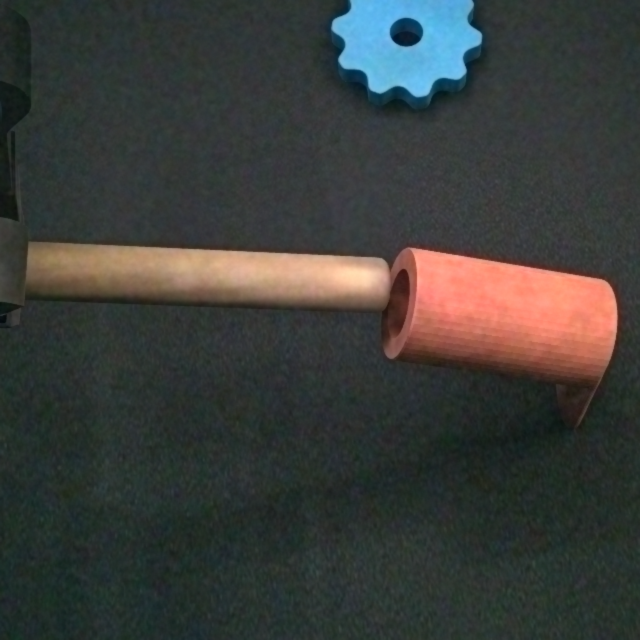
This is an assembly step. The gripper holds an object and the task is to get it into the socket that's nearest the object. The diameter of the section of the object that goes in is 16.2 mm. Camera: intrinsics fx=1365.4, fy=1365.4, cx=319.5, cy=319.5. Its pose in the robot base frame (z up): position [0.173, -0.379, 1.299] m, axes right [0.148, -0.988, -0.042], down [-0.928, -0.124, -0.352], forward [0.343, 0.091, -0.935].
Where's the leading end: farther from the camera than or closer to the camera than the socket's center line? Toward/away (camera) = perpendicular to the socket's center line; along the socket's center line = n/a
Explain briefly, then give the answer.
Leading end at [386, 285], socket at [398, 303]
Gap along the axis ≈ 3.6 mm
Pushed straight in, it lands at [398, 287]
Its miss has a component of 2.8 px farther from the camera
Scale that way ≈ 1.0 px/mm
Offset = 2.8 / 1.0 = 2.8 mm
So: Farther

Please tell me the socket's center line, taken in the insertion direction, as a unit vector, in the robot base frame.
[0.09, -0.95, -0.31]

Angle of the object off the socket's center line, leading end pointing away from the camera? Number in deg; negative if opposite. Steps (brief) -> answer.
Leading end at [386, 285]
50 mm back along its center line: [210, 280]
If it were straight, that would be at [212, 258]
The difference has a component of 0.3 px farther from the camera
At about 0.54 px/mm, that's 0.3 / 0.54 = 0.6 mm
Its tail end leans asin(0.6 / 50) = 1° that way, so its leading end points closer to the camera
So: -1

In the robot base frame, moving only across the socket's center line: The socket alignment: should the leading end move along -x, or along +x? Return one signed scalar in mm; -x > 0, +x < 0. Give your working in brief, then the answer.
Move down in the image ≈ 4.4 mm, along [-0.93, 0.03, -0.37]
Move farther from the camera ≈ -2.8 mm, along [0.36, 0.32, -0.88]
x: 4.4 × -0.93 + -2.8 × 0.36 = -5.1 mm
So: 5.1

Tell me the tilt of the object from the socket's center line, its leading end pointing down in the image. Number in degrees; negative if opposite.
-7

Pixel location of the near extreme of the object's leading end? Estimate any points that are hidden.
[393, 286]

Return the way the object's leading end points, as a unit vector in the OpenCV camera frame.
[0.98, 0.02, 0.22]
